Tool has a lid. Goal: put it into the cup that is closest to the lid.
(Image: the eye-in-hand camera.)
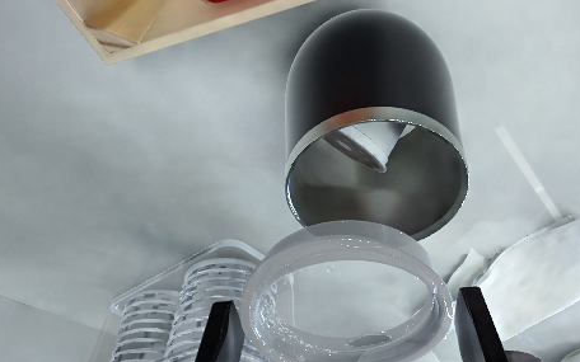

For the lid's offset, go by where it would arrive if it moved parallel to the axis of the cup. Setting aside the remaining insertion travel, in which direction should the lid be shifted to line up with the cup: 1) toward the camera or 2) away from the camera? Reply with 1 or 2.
1
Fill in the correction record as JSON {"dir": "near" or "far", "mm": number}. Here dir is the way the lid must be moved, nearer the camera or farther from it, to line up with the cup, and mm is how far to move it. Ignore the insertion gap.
{"dir": "near", "mm": 16}
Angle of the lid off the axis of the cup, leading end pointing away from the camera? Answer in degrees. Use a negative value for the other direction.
+8
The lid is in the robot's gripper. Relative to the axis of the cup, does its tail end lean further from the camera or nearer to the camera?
Nearer
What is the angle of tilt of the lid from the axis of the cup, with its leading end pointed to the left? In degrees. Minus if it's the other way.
+1
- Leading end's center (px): (348, 287)
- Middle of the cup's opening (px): (377, 195)
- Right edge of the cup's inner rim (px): (464, 190)
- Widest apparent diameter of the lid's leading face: 179 px
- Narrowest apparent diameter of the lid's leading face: 118 px
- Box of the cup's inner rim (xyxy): [289, 123, 464, 247]
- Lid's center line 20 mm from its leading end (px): (349, 329)
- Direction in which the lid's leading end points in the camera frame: [-0.04, -0.64, 0.77]
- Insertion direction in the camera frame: [-0.03, -0.74, 0.67]
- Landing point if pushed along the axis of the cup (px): (347, 221)
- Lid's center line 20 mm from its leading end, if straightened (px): (349, 333)
